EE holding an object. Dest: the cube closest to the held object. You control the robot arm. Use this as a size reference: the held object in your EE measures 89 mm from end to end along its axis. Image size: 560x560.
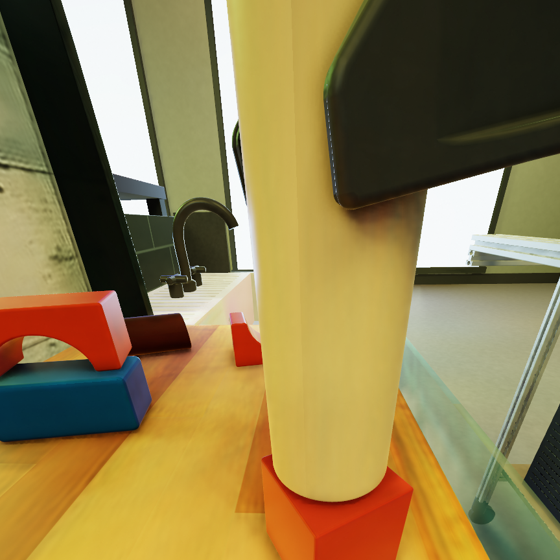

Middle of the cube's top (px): (332,471)
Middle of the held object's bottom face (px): (328,459)
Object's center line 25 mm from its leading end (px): (330,372)
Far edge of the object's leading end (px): (330,427)
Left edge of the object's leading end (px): (274,456)
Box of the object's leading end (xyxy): [273, 427, 386, 504]
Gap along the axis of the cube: 2.0 mm
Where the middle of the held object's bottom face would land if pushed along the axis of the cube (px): (328,465)
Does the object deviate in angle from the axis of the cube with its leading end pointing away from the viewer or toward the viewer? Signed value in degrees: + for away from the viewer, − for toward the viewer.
1
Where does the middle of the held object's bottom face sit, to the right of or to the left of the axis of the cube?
Left
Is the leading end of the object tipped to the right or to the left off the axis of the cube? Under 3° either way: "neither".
neither
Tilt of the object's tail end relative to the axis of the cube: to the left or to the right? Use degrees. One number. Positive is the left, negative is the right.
1
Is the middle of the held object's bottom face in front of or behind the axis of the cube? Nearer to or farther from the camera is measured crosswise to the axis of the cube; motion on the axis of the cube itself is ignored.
Behind
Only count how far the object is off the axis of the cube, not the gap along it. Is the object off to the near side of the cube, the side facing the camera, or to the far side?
far
